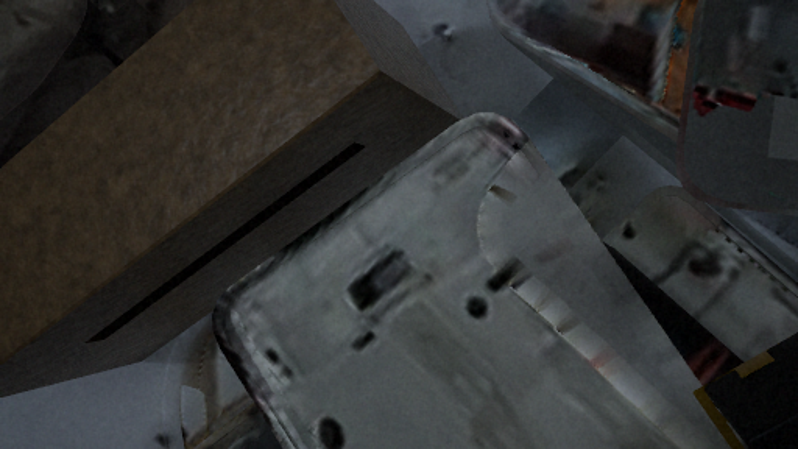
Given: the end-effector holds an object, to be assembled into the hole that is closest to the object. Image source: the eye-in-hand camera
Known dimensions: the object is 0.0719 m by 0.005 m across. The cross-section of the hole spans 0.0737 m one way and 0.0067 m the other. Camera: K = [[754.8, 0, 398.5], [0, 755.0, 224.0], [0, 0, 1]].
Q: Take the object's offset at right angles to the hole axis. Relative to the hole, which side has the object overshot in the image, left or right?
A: Right
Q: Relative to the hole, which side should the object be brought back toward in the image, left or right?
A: Left
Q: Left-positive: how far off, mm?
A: -24.5 mm
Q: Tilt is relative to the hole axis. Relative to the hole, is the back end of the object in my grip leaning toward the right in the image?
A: Yes
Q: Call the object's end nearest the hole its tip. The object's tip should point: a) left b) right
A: b
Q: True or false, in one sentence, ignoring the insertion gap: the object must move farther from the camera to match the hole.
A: True, it must move farther from the camera.
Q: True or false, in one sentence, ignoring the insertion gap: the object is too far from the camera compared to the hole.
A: False, it is not too far from the camera.
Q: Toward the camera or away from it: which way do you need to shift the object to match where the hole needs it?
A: Away
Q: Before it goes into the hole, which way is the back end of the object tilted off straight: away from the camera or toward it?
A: The back end is tilted 5° away from the camera.
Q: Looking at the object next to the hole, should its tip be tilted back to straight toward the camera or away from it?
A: Its tip should be tilted back away from the camera.
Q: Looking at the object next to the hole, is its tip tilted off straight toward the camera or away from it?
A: Its tip is tilted off toward the camera.
